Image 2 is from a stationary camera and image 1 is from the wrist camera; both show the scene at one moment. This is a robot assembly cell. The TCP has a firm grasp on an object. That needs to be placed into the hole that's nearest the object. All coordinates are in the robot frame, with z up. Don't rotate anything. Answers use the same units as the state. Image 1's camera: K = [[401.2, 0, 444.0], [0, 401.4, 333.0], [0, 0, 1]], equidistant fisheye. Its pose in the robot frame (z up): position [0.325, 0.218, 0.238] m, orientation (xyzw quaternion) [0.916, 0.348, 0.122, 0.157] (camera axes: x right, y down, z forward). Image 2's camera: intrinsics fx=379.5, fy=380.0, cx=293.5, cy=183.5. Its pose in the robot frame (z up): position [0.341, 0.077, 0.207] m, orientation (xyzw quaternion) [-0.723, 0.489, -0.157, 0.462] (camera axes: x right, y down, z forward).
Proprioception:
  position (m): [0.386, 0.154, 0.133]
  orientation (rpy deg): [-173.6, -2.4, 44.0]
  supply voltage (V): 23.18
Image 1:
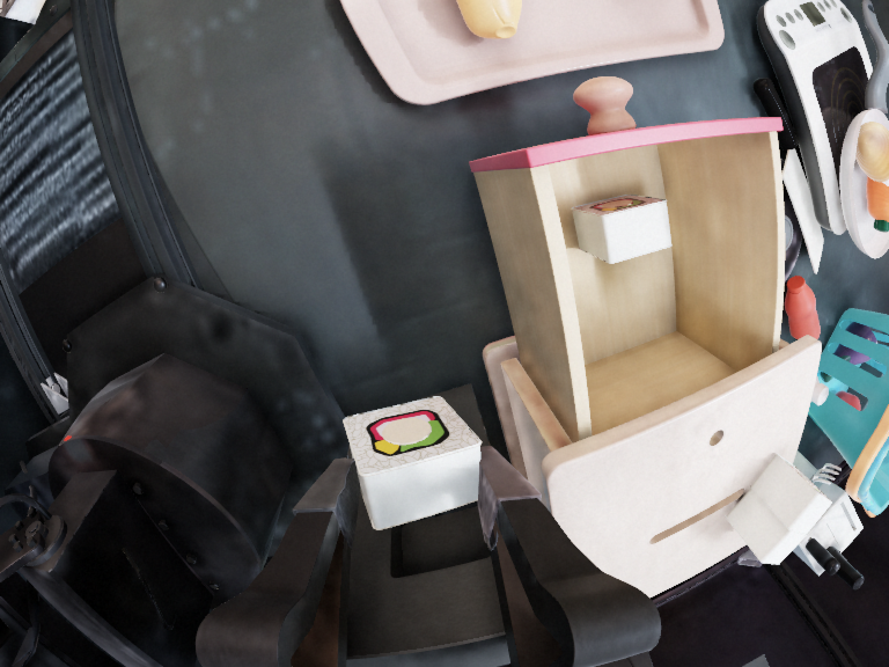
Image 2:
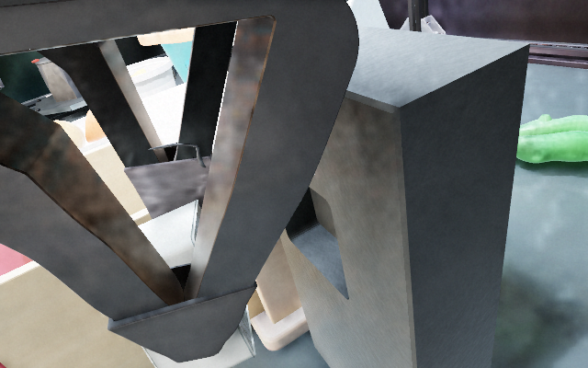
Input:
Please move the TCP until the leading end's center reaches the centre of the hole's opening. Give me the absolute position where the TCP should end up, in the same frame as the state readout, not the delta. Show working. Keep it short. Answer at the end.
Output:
Now at [0.386, 0.154, 0.133]
Move by [0.023, -0.014, 0.000]
x: 0.386 + 0.023 = 0.409
y: 0.154 - 0.014 = 0.140
z: 0.133 + 0.000 = 0.133
Answer: [0.409, 0.140, 0.133]
